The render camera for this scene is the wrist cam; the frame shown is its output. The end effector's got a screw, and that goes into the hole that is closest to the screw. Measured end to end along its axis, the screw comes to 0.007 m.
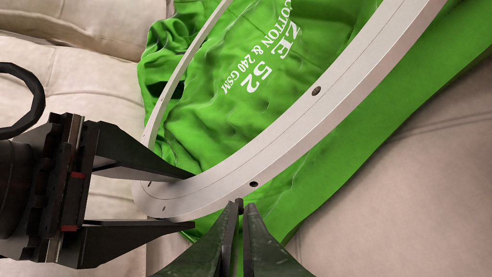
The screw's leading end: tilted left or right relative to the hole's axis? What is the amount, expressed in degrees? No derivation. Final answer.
4 deg left
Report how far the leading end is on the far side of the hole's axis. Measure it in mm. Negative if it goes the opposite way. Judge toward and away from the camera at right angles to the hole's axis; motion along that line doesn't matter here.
1.4
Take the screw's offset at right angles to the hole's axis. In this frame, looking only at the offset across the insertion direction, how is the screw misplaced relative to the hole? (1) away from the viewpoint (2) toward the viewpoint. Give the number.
1
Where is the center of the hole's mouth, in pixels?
(253,184)
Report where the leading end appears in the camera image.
(239,200)
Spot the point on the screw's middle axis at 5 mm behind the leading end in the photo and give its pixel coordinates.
(239,209)
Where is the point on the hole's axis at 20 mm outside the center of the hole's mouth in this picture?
(253,218)
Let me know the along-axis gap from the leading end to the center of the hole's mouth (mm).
9.1
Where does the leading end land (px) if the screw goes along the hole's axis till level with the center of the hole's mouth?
(239,185)
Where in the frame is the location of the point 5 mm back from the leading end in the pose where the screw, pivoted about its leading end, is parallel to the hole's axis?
(238,209)
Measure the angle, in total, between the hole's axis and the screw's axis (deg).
4
